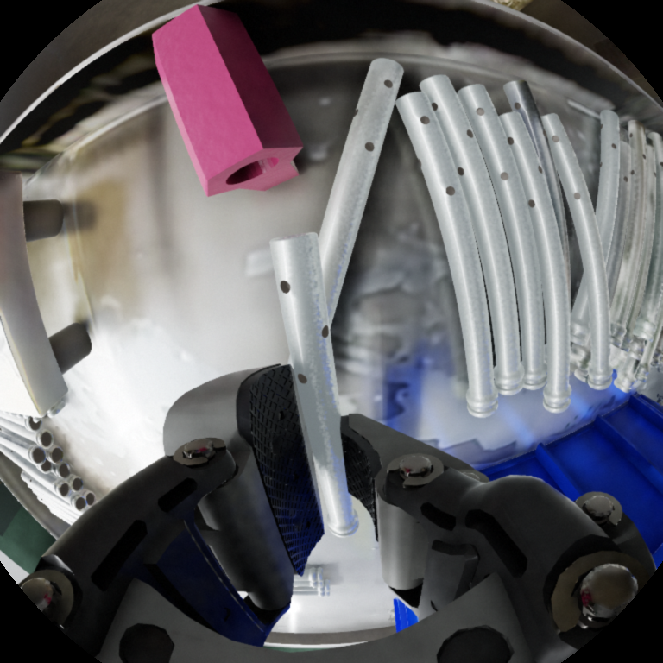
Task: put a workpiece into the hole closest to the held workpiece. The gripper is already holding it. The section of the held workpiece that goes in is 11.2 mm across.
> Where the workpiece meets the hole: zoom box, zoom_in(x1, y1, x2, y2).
zoom_in(170, 140, 470, 440)
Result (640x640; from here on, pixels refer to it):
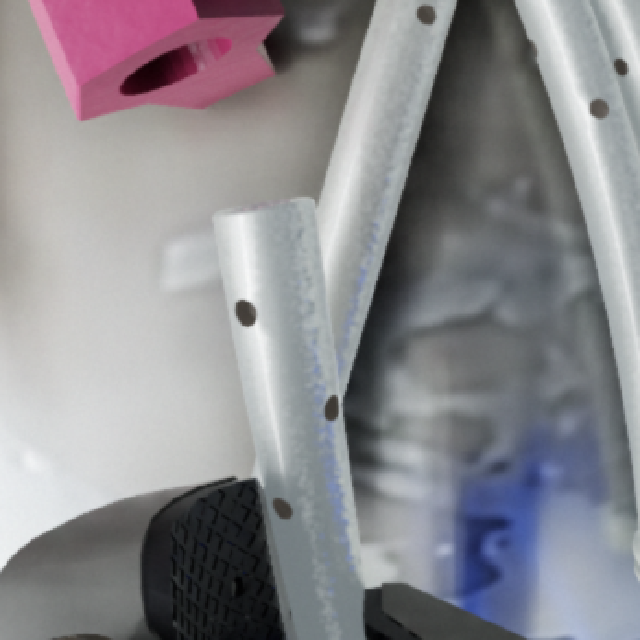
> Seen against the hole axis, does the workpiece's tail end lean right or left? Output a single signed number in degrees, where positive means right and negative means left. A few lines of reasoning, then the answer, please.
Leading end at (263, 204)
50 mm back along its center line: (323, 575)
If it were straight, that would be at (418, 558)
The difference has a component of 94.8 px left
At about 7.22 px/mm, that's 94.8 / 7.22 = 13.1 mm
Its tail end leans asin(13.1 / 50) = 15° that way, so its leading end points right
=> -15
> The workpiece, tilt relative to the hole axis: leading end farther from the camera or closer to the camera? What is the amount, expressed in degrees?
closer, 3°
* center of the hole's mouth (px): (176, 66)
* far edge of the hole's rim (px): (182, 79)
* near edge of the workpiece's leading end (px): (264, 206)
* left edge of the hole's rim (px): (120, 93)
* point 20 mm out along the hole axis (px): (248, 229)
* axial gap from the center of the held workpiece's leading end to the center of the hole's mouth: 18.1 mm
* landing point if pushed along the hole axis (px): (198, 57)
